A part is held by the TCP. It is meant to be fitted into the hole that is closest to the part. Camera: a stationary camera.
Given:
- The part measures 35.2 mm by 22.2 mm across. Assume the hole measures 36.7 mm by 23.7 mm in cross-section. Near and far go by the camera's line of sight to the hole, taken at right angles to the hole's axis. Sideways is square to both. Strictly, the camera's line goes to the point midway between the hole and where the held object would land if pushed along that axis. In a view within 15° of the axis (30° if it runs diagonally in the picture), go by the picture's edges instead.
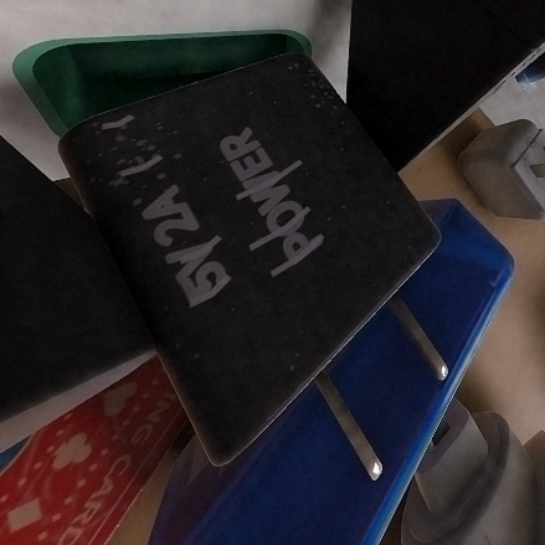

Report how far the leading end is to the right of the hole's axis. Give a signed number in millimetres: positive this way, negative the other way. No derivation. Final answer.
1.6

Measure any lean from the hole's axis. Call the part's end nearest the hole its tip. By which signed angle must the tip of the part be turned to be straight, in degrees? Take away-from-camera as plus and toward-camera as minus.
+12°

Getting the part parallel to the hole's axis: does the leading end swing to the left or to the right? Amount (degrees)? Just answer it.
Right, 16°

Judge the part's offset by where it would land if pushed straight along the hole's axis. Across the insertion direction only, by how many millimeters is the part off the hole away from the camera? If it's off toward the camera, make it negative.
-1.0 mm

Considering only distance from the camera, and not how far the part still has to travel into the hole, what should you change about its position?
Move it farther from the camera

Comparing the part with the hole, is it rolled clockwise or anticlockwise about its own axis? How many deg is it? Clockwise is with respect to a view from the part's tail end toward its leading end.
Anticlockwise, 4°

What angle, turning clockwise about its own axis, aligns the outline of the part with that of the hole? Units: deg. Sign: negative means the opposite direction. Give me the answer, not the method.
4

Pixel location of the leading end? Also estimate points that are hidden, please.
(214,106)

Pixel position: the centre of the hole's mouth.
(200,84)

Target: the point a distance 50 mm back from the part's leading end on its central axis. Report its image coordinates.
(367,349)

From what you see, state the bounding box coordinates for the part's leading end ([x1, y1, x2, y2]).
[53, 48, 308, 174]

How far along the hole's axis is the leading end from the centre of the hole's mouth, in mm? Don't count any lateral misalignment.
7.2 mm

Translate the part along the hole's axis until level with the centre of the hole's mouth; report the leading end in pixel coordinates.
(210,80)

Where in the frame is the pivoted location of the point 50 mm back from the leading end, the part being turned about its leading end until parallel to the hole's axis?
(266,448)
